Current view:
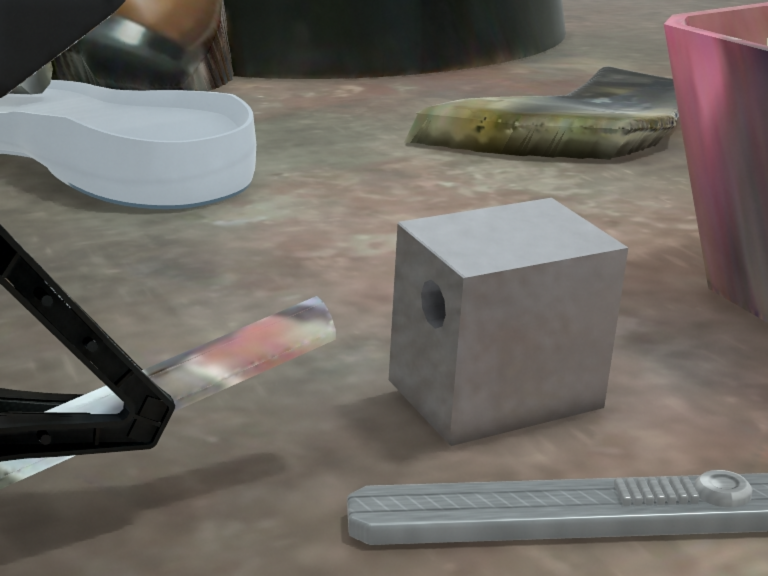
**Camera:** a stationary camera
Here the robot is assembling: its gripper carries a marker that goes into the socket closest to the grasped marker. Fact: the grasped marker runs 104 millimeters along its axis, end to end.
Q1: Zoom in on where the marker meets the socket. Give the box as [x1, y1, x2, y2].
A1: [110, 70, 530, 490]
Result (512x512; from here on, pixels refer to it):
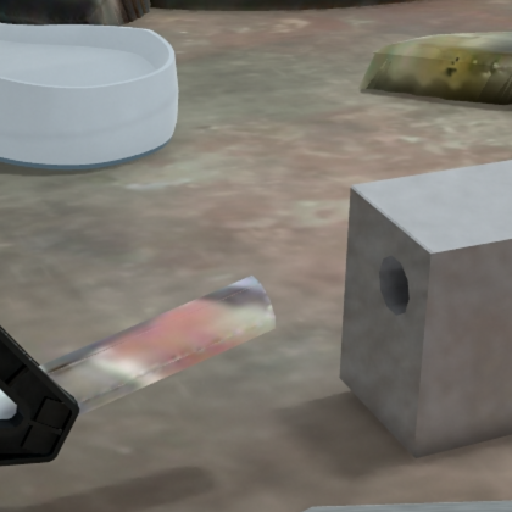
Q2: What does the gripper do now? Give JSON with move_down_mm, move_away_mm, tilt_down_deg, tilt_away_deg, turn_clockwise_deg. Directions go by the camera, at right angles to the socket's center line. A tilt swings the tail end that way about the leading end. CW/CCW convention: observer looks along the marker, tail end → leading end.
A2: {"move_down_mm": 1.8, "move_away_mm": 0.0, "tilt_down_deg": -12, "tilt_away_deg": -4, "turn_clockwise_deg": 0}
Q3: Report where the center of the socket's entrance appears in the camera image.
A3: (393, 285)
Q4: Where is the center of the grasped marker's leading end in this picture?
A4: (261, 302)
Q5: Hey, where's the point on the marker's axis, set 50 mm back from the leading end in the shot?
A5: (61, 389)
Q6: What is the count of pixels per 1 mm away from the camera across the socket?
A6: 1.9
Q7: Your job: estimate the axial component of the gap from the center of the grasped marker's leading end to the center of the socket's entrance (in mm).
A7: 34.7 mm
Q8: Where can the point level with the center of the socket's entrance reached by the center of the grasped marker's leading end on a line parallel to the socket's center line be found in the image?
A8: (392, 278)
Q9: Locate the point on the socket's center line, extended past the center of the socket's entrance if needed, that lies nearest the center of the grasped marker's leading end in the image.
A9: (262, 310)
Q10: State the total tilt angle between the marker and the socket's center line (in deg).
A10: 13 degrees
